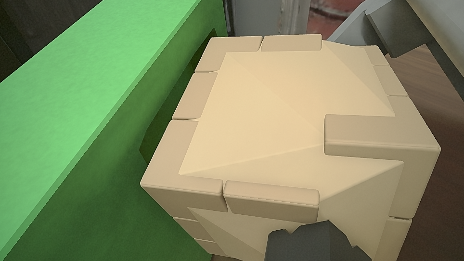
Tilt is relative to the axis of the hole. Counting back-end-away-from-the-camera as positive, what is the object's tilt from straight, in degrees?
-2 degrees

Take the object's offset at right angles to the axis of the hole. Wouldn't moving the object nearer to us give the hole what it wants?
No

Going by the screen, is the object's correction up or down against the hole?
The correction is up on the screen.

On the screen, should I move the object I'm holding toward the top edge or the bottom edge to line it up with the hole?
top

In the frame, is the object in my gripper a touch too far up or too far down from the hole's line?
down

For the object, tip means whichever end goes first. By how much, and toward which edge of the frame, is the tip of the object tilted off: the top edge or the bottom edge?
6° toward the bottom edge

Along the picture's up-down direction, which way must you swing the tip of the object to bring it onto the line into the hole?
Upward

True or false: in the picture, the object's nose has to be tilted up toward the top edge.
True
